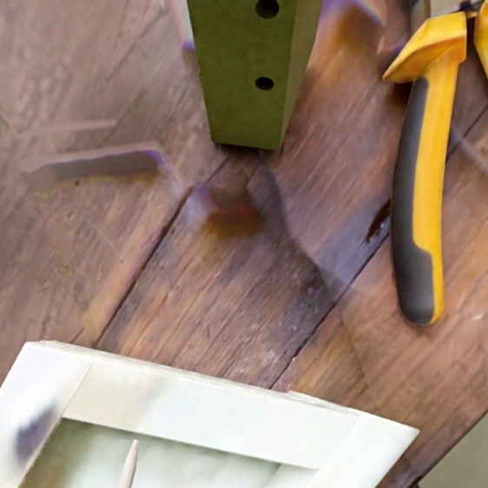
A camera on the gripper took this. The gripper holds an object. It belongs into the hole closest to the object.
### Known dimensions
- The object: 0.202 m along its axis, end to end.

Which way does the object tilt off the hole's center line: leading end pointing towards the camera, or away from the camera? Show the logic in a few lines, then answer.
If it were straight, the object would be seen about 105° from end-on
It's seen about 93° from end-on
Its tail end leans 105 - 93 = 12° towards the camera, so its leading end points away from the camera
So: Away

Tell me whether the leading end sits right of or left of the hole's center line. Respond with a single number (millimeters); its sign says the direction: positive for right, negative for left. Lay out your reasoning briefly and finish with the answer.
Leading end at x=136, y=440, hole at x=267, y=8
Gap along the axis ≈ 150.9 mm
Pushed straight in, it lands at x=261, y=7
Its miss has a component of 5.7 px left
Scale that way ≈ 3.09 px/mm
Offset = 5.7 / 3.09 = 1.8 mm
So: -1.8

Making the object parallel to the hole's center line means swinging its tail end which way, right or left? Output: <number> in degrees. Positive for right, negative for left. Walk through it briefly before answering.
Leading end at x=136, y=440
10 mm back along its center line: x=131, y=462
If it were straight, that would be at x=130, y=461
The difference has a component of 1.2 px right
At about 2.27 px/mm, that's 1.2 / 2.27 = 0.5 mm
Its tail end leans asin(0.5 / 10) = 3° that way, so its leading end points left
So: -3

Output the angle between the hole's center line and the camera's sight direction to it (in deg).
55

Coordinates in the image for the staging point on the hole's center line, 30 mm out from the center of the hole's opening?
x=235, y=117
